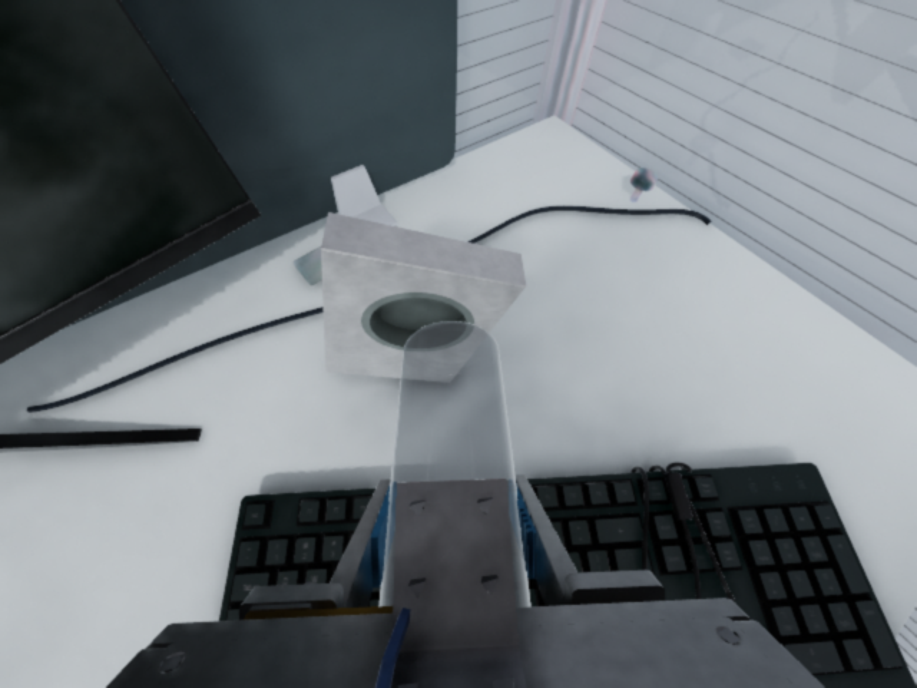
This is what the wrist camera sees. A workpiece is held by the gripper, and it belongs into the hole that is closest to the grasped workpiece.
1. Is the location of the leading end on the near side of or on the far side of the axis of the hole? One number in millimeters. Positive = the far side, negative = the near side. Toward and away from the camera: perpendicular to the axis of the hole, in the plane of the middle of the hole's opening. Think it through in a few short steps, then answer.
Leading end at (451, 348), hole at (418, 326)
Gap along the axis ≈ 14.0 mm
Pushed straight in, it lands at (450, 330)
Its miss has a component of 3.7 px to the far side
Scale that way ≈ 0.77 px/mm
Offset = 3.7 / 0.77 = 4.8 mm
Answer: 4.8

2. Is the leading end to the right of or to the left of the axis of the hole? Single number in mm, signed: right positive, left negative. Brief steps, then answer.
Leading end at (451, 348), hole at (418, 326)
Gap along the axis ≈ 14.0 mm
Pushed straight in, it lands at (450, 330)
Its miss has a component of 31.8 px right
Scale that way ≈ 1.49 px/mm
Offset = 31.8 / 1.49 = 21.3 mm
Answer: 21.3

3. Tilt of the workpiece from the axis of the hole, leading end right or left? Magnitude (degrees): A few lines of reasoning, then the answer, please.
Leading end at (451, 348)
50 mm back along its center line: (452, 418)
If it were straight, that would be at (453, 422)
The difference has a component of 1.9 px left
At about 1.72 px/mm, that's 1.9 / 1.72 = 1.1 mm
Its back end leans asin(1.1 / 50) = 1° that way, so its leading end points right
Answer: Right, 1°

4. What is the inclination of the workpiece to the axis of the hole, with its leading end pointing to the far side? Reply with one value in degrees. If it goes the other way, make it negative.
9

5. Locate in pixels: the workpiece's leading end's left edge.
(407, 347)

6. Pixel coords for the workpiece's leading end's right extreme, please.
(494, 348)

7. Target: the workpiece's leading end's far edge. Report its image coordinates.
(449, 371)
